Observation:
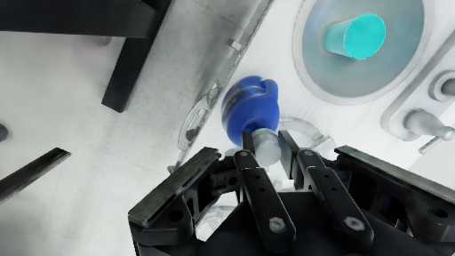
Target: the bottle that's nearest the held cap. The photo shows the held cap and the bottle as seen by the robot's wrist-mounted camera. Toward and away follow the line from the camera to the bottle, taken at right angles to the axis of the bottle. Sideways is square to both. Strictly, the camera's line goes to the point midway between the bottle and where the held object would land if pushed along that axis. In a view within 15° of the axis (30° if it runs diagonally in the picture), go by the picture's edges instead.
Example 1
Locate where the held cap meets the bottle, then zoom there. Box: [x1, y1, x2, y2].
[220, 80, 320, 180]
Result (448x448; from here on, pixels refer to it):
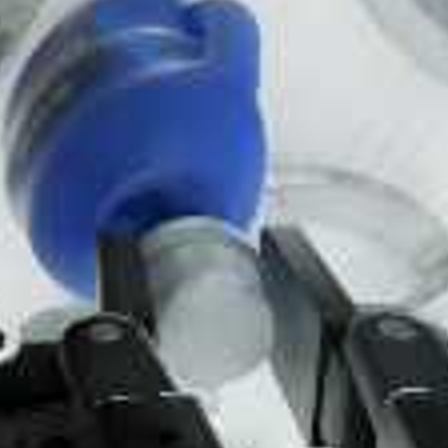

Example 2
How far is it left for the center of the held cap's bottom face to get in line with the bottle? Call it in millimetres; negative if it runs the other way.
3.3

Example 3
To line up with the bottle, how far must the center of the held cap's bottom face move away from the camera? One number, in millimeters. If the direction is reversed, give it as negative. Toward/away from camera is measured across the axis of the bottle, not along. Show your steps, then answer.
Leading end at (192, 279), bottle at (161, 250)
Gap along the axis ≈ 4.1 mm
Pushed straight on, it lands at (188, 269)
Its miss has a component of 27.5 px away from the camera
Scale that way ≈ 4.89 px/mm
Offset = 27.5 / 4.89 = 5.6 mm
Final answer: -5.6

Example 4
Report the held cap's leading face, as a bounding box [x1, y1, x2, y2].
[124, 215, 260, 340]

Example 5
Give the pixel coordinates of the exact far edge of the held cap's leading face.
(215, 336)

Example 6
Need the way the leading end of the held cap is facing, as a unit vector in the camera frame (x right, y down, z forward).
[0.00, -0.31, 0.95]

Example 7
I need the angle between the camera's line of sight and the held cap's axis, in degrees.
24

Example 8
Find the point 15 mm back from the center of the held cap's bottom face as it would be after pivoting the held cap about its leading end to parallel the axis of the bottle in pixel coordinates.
(208, 317)

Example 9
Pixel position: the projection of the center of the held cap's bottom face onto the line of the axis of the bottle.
(165, 259)
